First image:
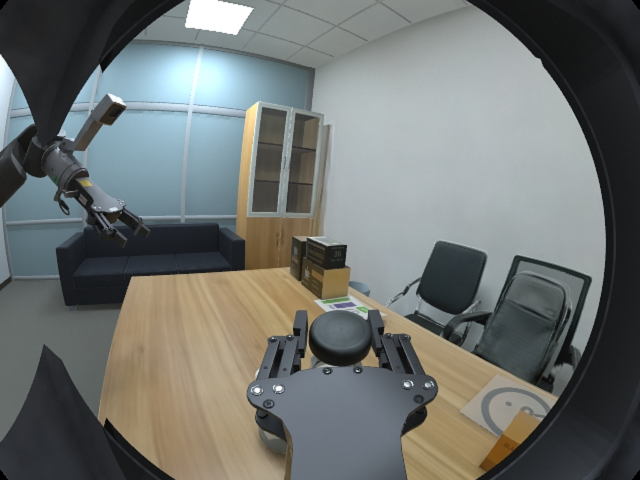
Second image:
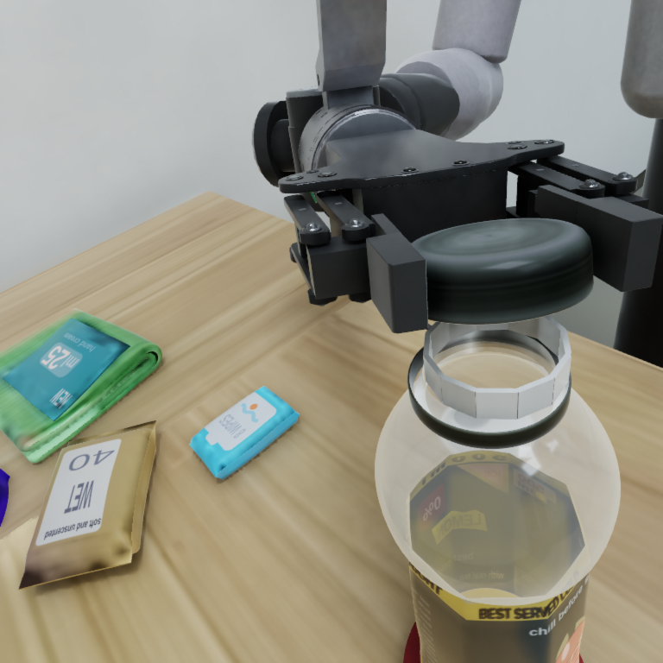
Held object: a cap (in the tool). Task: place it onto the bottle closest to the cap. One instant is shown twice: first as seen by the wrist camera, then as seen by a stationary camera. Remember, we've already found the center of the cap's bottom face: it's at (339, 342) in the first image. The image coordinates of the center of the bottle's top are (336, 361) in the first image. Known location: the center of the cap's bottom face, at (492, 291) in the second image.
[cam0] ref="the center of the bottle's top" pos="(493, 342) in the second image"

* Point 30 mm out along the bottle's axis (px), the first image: (341, 324)
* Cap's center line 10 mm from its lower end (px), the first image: (341, 332)
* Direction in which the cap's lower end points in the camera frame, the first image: [-0.03, 0.88, 0.47]
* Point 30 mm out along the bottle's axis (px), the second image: (493, 237)
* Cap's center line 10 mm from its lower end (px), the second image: (489, 248)
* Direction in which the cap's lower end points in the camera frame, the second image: [0.18, 0.92, 0.35]
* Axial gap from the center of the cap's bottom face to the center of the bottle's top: 16 mm
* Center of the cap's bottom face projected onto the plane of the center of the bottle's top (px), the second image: (492, 344)
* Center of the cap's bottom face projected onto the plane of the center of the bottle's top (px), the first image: (337, 361)

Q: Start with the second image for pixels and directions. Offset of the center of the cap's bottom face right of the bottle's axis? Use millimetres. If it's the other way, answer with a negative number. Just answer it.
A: 0

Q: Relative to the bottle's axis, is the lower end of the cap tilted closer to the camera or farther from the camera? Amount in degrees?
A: 17 degrees closer

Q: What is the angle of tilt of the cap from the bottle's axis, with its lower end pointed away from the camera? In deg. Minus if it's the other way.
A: -17

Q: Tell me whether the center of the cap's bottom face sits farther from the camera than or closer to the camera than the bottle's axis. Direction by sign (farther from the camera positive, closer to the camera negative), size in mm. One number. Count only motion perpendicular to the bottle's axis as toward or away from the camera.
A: -1

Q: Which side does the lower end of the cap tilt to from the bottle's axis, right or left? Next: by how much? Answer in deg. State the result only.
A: 4 degrees right

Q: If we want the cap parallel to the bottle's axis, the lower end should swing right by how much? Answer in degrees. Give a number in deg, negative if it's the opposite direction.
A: -4
